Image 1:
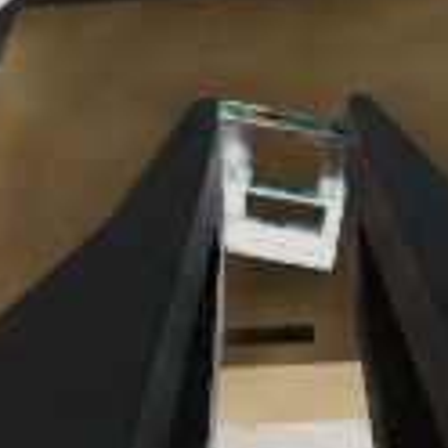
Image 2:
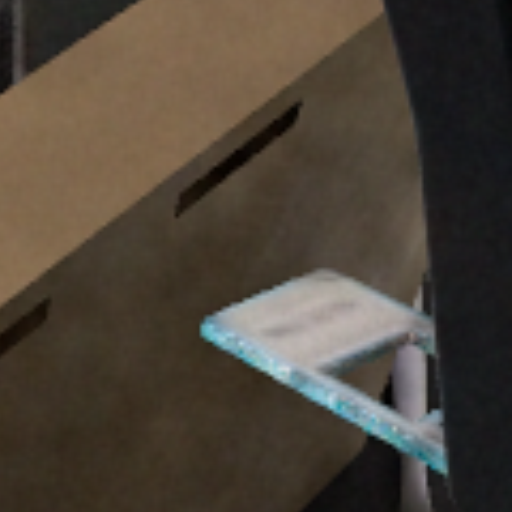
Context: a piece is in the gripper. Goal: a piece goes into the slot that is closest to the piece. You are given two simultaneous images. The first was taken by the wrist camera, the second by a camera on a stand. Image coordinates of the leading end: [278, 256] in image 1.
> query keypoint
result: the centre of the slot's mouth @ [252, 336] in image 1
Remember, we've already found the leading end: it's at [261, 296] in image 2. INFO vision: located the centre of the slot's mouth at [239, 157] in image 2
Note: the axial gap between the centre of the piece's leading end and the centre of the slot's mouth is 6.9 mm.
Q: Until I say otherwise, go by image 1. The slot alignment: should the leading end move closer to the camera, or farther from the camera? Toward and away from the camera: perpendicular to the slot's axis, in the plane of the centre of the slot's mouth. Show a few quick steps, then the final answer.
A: Image 1: leading end at [278, 256], slot at [252, 336]
Image 2: leading end at [261, 296], slot at [239, 157]
Let g be the gap along the axis, d the offset away from image 1's camera, and s the offset to the right in image 1
s ≈ 5.9 mm
In image 1 it looks 9.3 mm out along the axis: 0.52 g + 0.85 d - 0.03 s = 9.3
In image 2 it looks 7.1 mm out along the axis: 0.94 g + 0.27 d - 0.21 s = 7.1
Solving: g = 6.9 mm, d = 6.9 mm
So: closer

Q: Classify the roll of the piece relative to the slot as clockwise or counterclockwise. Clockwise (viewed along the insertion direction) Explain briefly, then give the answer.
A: Across its leading end, its midline runs from [225, 246] to [331, 267]
Matched to the slot, that would run from [224, 255] to [331, 258]
So it's rolled about 10° clockwise
So: clockwise

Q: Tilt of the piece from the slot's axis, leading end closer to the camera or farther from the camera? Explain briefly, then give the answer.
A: Leading end at [278, 256]
30 mm back along its center line: [287, 151]
If it were straight, that would be at [251, 115]
The difference has a component of 38.3 px closer to the camera
At about 6.07 px/mm, that's 38.3 / 6.07 = 6.3 mm
Its rear end leans asin(6.3 / 30) = 12° that way, so its leading end points farther from the camera
So: farther

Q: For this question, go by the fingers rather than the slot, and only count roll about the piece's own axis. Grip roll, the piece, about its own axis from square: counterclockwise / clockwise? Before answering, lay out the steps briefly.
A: Across its leading end, its midline runs from [225, 246] to [331, 267]
Square in the fingers, that would run from [224, 257] to [331, 256]
So it's rolled about 12° clockwise
So: clockwise
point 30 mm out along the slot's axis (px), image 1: [221, 203]
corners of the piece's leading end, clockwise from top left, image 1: [226, 242], [331, 263], [330, 271], [224, 250]
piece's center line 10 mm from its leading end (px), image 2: [360, 350]
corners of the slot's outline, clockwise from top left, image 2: [179, 194], [302, 97], [295, 123], [173, 220]
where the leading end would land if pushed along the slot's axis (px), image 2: [191, 256]
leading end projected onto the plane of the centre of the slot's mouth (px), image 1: [283, 284]
